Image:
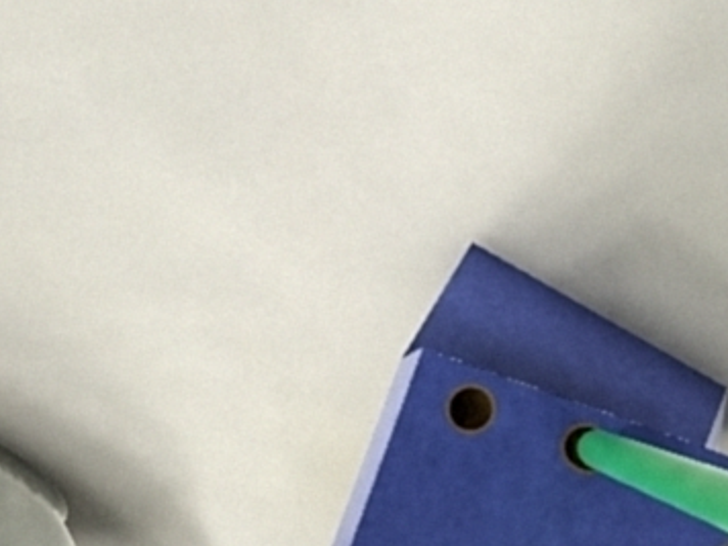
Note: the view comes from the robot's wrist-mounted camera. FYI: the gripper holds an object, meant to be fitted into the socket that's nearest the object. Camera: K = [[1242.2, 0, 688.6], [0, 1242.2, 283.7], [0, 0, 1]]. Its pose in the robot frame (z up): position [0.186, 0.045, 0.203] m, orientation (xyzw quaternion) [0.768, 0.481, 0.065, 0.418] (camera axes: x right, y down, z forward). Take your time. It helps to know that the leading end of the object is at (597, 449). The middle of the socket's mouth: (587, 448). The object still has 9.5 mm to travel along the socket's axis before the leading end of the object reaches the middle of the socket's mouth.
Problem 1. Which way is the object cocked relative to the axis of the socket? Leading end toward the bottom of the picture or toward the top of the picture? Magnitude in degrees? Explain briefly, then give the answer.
Leading end at (597, 449)
50 mm back along its center line: (662, 474)
If it were straight, that would be at (671, 451)
The difference has a component of 23.3 px toward the bottom of the picture
At about 5.8 px/mm, that's 23.3 / 5.8 = 4.0 mm
Its back end leans asin(4.0 / 50) = 5° that way, so its leading end points toward the top of the picture
So: up, 5 degrees
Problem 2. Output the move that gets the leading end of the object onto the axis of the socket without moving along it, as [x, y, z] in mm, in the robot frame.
[0.1, 0.1, -0.1]
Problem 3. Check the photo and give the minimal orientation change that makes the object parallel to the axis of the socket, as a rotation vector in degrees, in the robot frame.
[-4, -2, 1]
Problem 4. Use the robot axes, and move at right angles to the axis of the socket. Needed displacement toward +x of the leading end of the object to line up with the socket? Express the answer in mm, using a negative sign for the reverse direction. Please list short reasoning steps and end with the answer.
Move to the right ≈ 0.2 mm, along [0.69, 0.55, -0.47]
Move toward the bottom of the picture ≈ 0.0 mm, along [0.62, -0.12, 0.78]
x: 0.2 × 0.69 + 0.0 × 0.62 = 0.1 mm
So: 0.1
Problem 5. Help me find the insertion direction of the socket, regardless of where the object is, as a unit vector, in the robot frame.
[0.38, -0.82, -0.42]
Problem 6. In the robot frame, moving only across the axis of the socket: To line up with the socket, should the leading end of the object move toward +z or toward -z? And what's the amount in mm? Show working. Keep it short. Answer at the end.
Move to the right ≈ 0.2 mm, along [0.69, 0.55, -0.47]
Move toward the bottom of the picture ≈ 0.0 mm, along [0.62, -0.12, 0.78]
z: 0.2 × -0.47 + 0.0 × 0.78 = -0.1 mm
So: -z, 0.1 mm
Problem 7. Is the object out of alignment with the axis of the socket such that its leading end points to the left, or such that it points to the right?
right
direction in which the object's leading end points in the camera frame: [-0.30, 0.04, 0.95]
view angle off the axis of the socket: 14 degrees
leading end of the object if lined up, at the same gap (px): (598, 448)
